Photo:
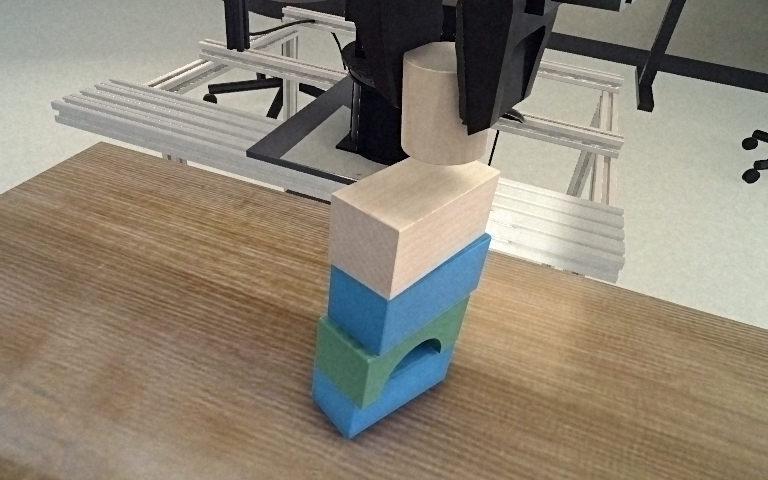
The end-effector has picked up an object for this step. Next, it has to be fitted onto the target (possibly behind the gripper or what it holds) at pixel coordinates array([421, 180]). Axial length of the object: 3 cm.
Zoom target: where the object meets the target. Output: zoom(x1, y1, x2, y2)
zoom(270, 30, 650, 410)
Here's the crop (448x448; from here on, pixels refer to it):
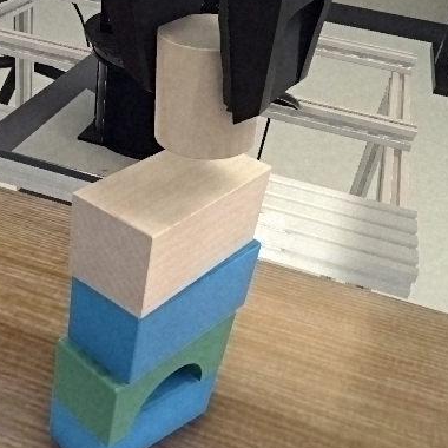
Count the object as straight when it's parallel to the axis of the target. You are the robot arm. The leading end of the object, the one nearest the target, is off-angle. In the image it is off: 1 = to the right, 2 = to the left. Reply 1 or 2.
1
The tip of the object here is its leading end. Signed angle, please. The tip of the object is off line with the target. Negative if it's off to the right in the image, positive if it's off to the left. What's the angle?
-5°
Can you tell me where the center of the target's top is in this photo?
x=178, y=177
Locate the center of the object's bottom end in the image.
x=204, y=136
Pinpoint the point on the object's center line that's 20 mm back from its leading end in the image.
x=209, y=68
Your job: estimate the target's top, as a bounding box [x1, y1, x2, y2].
[71, 132, 273, 238]
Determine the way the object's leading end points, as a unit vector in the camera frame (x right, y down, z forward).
[-0.01, 0.81, 0.59]
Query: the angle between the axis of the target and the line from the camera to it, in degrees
61
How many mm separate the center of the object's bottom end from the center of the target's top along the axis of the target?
15 mm
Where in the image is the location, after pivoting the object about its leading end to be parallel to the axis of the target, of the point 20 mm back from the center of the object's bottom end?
x=217, y=68
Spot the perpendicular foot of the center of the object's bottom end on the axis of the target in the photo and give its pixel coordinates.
x=186, y=132
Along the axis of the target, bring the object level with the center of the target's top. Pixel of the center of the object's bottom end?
x=196, y=181
